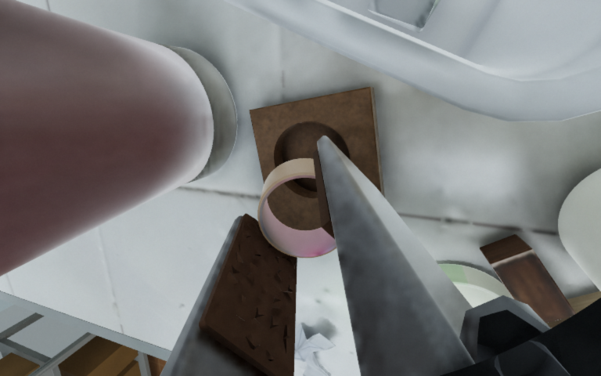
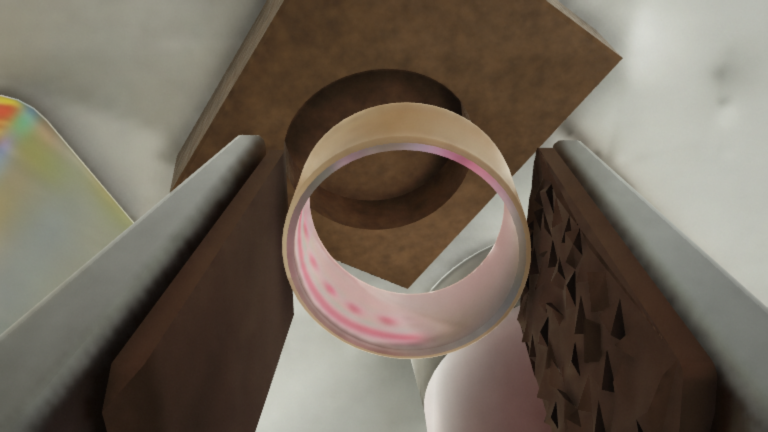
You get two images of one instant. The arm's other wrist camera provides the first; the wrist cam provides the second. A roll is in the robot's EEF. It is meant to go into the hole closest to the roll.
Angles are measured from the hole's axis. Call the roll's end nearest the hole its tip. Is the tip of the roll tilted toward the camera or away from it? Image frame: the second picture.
away
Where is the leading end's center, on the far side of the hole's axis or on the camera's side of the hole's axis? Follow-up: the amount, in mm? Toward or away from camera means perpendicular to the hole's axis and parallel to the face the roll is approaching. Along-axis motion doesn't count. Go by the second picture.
10.6 mm to the camera's side
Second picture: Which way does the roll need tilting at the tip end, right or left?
Left
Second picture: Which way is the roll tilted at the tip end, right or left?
Right
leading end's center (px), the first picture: (305, 196)
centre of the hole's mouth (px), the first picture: (310, 160)
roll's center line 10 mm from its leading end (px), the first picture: (305, 208)
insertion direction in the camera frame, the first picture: [0.34, -0.28, 0.90]
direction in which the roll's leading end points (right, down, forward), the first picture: [0.02, -0.37, 0.93]
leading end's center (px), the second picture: (405, 209)
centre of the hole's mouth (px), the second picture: (379, 157)
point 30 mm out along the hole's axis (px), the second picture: (404, 264)
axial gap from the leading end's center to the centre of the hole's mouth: 29.6 mm
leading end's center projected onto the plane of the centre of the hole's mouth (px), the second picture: (378, 108)
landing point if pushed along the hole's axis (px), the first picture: (325, 177)
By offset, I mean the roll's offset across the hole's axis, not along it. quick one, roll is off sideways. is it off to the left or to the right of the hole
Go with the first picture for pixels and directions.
to the right
